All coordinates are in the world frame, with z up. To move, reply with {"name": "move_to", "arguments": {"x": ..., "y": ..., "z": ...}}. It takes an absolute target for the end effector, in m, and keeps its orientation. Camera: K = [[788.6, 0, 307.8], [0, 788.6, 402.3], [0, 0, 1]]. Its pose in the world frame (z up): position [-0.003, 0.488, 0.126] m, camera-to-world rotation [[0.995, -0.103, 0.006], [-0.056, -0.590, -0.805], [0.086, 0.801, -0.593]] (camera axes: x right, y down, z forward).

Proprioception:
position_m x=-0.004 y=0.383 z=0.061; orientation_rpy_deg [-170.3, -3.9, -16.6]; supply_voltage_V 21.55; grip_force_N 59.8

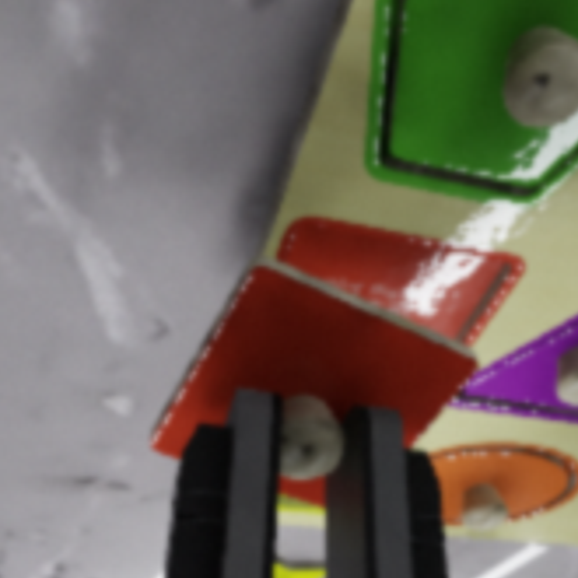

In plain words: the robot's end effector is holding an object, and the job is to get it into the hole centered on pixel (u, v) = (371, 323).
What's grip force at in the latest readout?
59.8 N
